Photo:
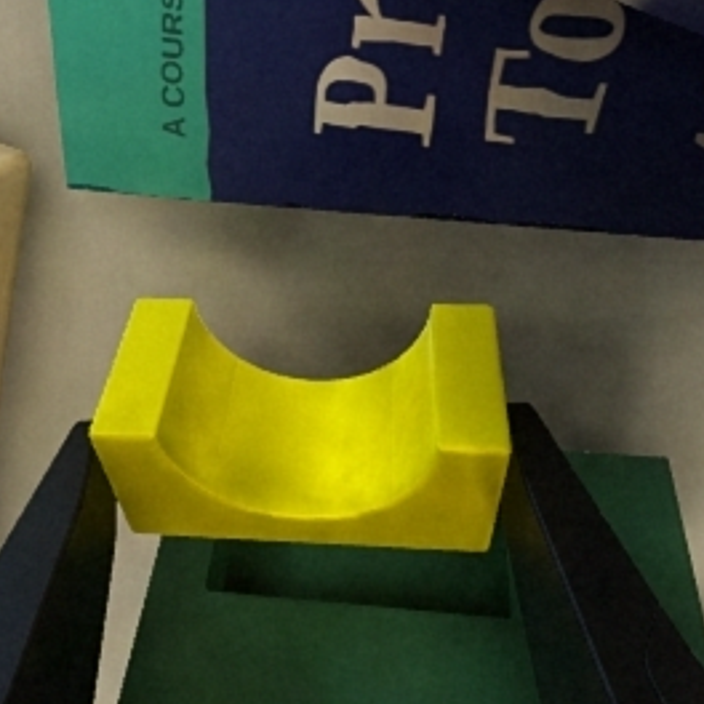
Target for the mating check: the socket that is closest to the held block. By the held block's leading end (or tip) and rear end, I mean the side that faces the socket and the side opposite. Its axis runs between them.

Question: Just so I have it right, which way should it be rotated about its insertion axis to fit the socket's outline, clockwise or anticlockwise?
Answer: Clockwise
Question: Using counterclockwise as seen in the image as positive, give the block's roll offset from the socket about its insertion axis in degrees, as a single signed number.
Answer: 2
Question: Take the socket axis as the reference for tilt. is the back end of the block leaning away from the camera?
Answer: yes
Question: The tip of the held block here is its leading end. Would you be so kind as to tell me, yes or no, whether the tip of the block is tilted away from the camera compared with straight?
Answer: No
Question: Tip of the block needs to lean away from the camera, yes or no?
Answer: Yes
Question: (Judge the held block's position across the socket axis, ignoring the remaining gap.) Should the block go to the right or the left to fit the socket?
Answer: It should go to the right.
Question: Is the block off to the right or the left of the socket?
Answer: It's off to the left.
